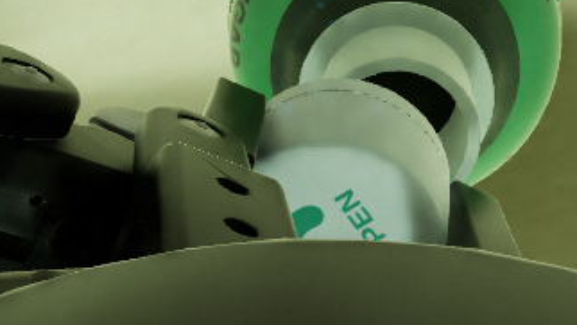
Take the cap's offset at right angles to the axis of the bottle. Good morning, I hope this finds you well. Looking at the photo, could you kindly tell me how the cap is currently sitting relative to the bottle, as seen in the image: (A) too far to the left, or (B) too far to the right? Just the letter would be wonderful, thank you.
A
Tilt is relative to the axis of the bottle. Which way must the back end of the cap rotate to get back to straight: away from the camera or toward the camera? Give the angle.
Toward the camera, 5°
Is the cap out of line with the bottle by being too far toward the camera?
No
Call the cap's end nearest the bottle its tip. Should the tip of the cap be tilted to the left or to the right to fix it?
The tip should be tilted to the left.
